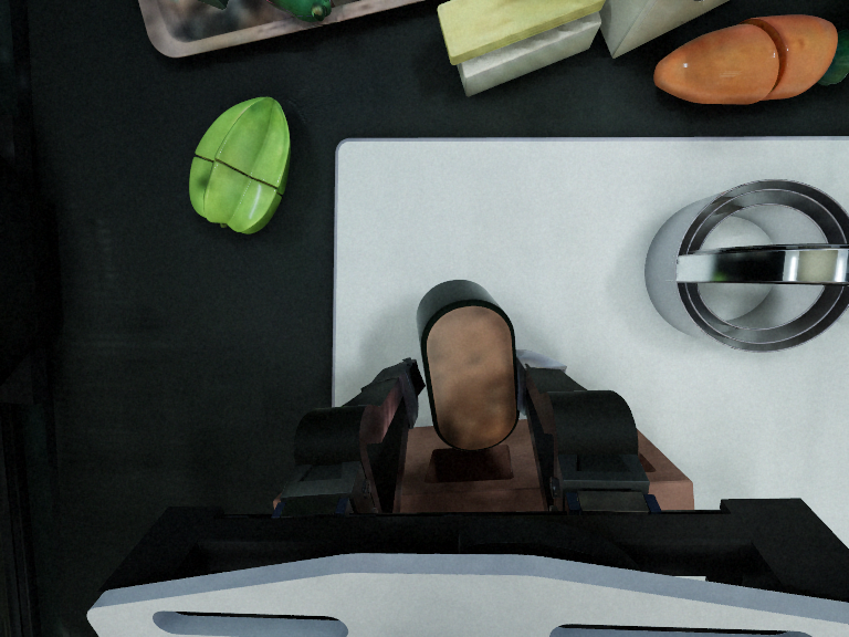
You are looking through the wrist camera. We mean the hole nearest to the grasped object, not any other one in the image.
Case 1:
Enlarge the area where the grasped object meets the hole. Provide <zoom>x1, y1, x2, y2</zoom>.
<zoom>310, 260, 650, 600</zoom>
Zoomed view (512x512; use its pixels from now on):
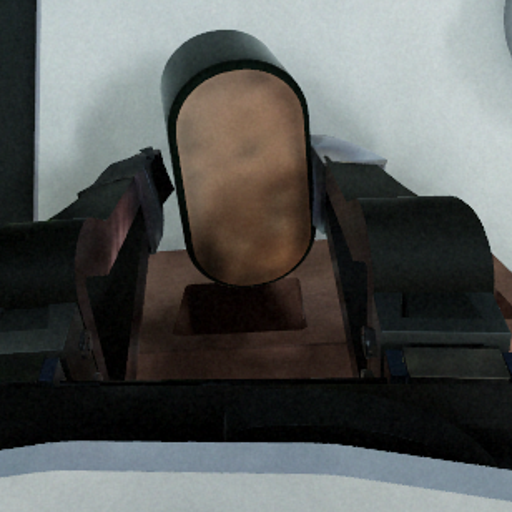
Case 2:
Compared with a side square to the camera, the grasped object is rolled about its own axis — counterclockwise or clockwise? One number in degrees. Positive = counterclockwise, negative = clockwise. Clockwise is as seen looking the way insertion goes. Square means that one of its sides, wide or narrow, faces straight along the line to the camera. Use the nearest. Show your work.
Across its leading end, its midline runs from [221, 258] to [270, 250]
Square to the camera, that would run from [221, 256] to [271, 252]
So it's rolled about 7° counterclockwise
Final answer: 7
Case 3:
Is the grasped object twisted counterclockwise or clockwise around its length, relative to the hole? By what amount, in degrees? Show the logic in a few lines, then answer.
Across its leading end, its midline runs from [221, 258] to [270, 250]
Matched to the hole, that would run from [221, 255] to [271, 253]
So it's rolled about 11° counterclockwise
Final answer: counterclockwise, 11 degrees
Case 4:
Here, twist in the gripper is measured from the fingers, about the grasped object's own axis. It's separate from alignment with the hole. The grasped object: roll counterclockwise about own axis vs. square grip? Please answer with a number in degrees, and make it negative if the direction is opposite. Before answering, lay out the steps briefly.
Across its leading end, its midline runs from [221, 258] to [270, 250]
Square in the fingers, that would run from [221, 255] to [271, 253]
So it's rolled about 11° counterclockwise
Final answer: 11
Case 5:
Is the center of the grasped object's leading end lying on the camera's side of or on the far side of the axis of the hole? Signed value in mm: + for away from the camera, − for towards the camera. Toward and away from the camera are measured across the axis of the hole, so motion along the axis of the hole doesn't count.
0.0
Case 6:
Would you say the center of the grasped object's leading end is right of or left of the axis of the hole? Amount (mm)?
right, 3.7 mm
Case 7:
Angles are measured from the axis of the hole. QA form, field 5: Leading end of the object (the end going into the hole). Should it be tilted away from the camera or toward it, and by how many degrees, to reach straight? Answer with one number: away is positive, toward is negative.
-16°
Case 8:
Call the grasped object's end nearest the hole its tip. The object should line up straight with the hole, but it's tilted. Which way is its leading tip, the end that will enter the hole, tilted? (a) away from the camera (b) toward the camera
a
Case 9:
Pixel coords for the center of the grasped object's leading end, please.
[246, 254]
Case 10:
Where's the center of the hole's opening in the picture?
[240, 304]
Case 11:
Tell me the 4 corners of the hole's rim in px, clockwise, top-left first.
[185, 284], [299, 277], [307, 329], [171, 336]
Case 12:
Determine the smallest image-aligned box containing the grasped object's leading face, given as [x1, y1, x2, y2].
[213, 220, 284, 294]
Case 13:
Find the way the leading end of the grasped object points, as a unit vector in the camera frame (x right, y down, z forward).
[0.14, 0.93, 0.35]
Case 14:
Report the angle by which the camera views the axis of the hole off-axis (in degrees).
65 degrees
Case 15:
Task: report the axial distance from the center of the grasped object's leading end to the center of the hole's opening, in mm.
16.0 mm
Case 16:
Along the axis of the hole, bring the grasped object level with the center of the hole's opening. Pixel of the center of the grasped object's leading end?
[252, 303]
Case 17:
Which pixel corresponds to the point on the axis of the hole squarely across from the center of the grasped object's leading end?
[234, 255]
